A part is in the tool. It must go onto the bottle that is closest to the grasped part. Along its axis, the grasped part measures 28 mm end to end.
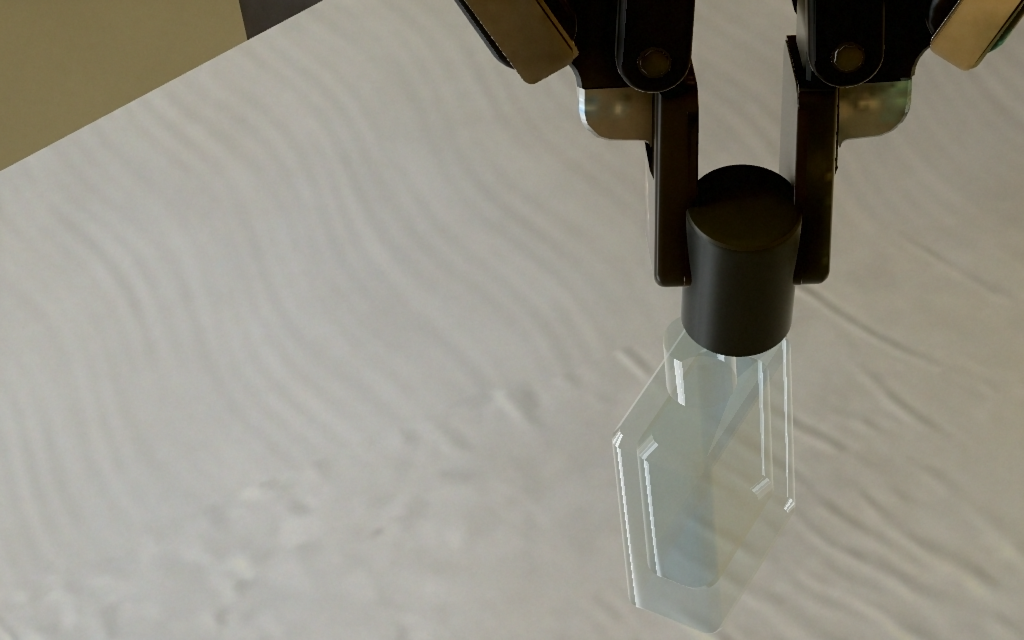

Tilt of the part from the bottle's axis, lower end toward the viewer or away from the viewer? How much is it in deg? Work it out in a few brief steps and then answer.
If it were straight, the part would be seen about 43° from end-on
It's seen about 41° from end-on
Its tail end leans 43 - 41 = 2° toward the viewer, so its lower end points away from the viewer
Answer: 2° away
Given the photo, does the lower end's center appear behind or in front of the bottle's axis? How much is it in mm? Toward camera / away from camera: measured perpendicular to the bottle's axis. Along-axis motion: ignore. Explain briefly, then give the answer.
Lower end at [736, 314], bottle at [698, 338]
Gap along the axis ≈ 6.7 mm
Pushed straight on, it lands at [737, 340]
Its miss has a component of 4.5 px toward the viewer
Scale that way ≈ 4.24 px/mm
Offset = 4.5 / 4.24 = 1.1 mm
Answer: 1.1 mm in front
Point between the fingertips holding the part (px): [736, 259]
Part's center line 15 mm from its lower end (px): [740, 255]
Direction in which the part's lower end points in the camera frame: [0.02, 0.65, 0.76]
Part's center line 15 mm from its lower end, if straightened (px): [733, 253]
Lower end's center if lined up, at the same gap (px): [696, 311]
